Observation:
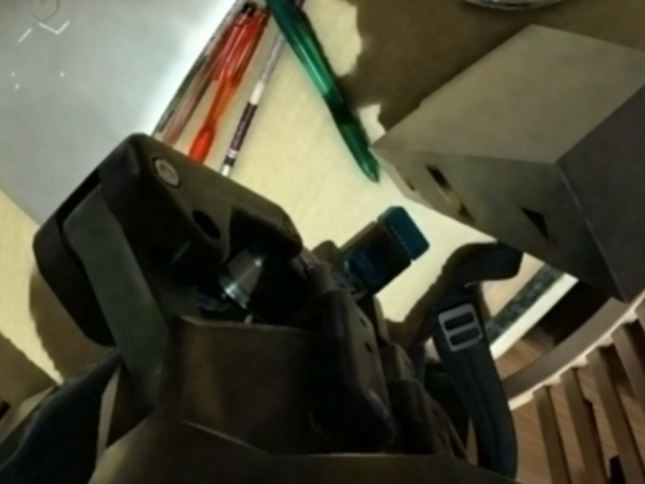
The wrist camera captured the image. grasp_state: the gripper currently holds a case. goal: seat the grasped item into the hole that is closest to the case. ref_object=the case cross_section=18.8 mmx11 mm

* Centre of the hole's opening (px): [449, 193]
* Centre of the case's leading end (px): [412, 225]
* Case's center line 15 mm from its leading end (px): [380, 251]
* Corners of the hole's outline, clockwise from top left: [426, 167], [438, 170], [473, 219], [459, 214]
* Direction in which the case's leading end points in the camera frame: [0.77, -0.64, 0.04]

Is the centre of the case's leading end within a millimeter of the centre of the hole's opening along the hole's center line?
No
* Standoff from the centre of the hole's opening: 18 mm
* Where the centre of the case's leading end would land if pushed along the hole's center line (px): [450, 194]

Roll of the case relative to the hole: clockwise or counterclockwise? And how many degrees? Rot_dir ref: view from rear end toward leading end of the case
1 degree counterclockwise

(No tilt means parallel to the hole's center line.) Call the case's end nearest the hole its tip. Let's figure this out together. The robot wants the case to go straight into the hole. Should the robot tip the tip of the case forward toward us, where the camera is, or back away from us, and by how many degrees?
Forward toward us, 9 degrees.

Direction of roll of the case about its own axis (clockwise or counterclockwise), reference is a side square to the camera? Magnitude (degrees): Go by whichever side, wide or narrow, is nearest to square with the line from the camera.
16 degrees clockwise

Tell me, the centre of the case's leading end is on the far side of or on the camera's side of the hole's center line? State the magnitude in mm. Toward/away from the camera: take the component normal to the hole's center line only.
Can't tell exactly from this view: somewhere between 7 mm to the camera's side and 5 mm to the far side. I'd look again from closer, or from another side.

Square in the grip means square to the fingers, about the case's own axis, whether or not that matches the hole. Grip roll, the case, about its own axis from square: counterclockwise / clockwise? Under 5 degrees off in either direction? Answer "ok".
ok
